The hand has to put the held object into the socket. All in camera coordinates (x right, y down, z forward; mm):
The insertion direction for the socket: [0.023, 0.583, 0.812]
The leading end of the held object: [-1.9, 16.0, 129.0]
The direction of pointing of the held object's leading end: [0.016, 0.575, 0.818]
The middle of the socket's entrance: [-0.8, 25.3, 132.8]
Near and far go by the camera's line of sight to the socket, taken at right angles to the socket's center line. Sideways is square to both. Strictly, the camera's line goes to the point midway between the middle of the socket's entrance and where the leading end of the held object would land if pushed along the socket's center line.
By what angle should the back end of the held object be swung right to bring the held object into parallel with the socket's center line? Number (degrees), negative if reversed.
0
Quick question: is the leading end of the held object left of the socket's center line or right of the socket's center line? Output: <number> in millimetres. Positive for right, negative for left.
-0.5
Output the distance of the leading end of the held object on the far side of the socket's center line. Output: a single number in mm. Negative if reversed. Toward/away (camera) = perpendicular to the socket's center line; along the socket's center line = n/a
5.4
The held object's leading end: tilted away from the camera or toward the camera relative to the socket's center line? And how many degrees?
Away, 1 degree
